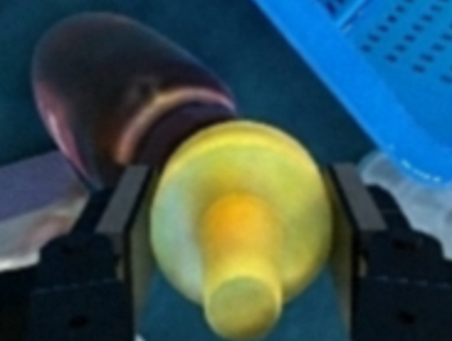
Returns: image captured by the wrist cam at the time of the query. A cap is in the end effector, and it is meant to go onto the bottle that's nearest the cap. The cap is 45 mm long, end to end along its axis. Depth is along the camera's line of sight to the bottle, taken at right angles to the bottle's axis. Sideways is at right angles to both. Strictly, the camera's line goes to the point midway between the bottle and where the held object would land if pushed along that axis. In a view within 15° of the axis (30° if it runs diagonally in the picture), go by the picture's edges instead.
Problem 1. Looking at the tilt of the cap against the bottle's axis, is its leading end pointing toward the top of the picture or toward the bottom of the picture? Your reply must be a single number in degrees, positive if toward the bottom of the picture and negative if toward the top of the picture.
-18

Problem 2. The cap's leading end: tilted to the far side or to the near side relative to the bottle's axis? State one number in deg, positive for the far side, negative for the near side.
19

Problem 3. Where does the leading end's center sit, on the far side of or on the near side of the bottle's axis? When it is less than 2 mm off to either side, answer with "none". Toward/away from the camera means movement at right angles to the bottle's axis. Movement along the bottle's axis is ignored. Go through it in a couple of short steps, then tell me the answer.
Leading end at (241, 202), bottle at (212, 177)
Gap along the axis ≈ 17.6 mm
Pushed straight on, it lands at (211, 177)
Its miss has a component of 0.6 px to the near side
Scale that way ≈ 3.27 px/mm
Offset = 0.6 / 3.27 = 0.2 mm
Answer: none
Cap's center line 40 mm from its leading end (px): (242, 295)
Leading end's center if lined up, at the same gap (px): (242, 201)
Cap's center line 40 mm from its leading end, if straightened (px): (336, 282)
